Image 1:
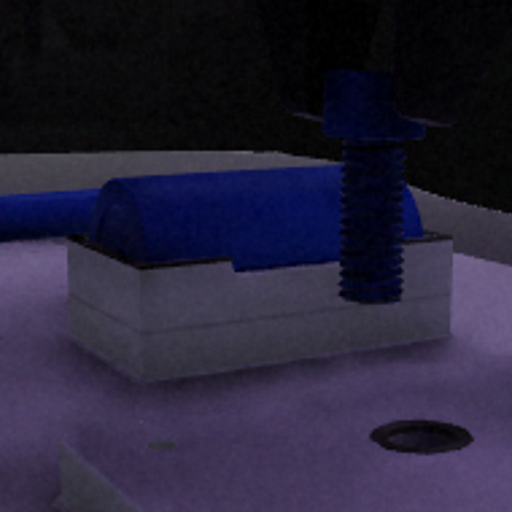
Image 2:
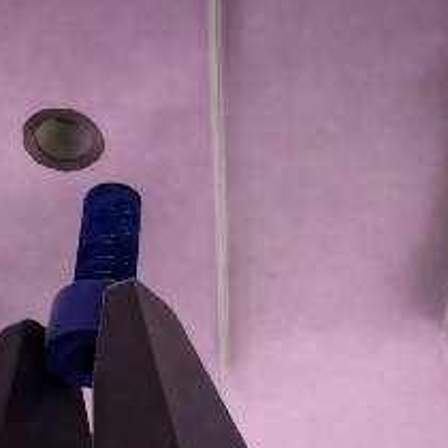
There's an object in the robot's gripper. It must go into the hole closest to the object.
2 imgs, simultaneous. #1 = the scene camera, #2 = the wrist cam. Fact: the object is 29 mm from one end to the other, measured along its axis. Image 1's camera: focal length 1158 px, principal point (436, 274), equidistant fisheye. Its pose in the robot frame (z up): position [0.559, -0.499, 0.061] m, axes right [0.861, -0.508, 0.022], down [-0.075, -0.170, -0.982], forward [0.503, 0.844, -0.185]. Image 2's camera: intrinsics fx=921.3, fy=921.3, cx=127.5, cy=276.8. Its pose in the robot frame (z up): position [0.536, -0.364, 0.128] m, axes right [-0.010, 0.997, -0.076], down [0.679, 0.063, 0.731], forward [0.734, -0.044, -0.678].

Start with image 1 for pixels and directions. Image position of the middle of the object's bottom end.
(370, 298)

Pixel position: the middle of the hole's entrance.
(421, 436)

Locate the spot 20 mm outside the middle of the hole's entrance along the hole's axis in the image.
(424, 277)

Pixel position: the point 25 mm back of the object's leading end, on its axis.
(378, 99)

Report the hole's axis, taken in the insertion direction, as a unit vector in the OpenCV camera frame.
[-0.02, 0.98, 0.19]

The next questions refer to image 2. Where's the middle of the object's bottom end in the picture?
(113, 200)

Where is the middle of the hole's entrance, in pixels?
(62, 141)

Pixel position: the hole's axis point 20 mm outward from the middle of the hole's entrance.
(45, 229)

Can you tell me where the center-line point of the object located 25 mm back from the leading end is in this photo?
(96, 340)

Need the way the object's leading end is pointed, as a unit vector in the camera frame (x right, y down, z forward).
[0.07, -0.75, 0.66]

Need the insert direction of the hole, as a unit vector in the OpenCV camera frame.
[0.08, -0.73, 0.68]

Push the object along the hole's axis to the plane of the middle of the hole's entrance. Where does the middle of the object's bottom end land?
(122, 131)

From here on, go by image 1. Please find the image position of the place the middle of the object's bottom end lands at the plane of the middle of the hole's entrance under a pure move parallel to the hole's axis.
(369, 418)

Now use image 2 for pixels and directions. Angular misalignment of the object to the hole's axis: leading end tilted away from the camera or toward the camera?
toward

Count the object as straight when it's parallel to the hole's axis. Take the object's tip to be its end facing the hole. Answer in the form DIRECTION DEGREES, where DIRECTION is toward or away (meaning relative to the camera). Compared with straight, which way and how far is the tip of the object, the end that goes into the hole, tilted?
toward 2

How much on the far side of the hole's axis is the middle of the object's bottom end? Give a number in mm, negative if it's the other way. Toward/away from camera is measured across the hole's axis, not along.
-4

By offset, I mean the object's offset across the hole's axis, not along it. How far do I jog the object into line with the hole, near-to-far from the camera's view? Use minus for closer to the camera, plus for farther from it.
+4 mm
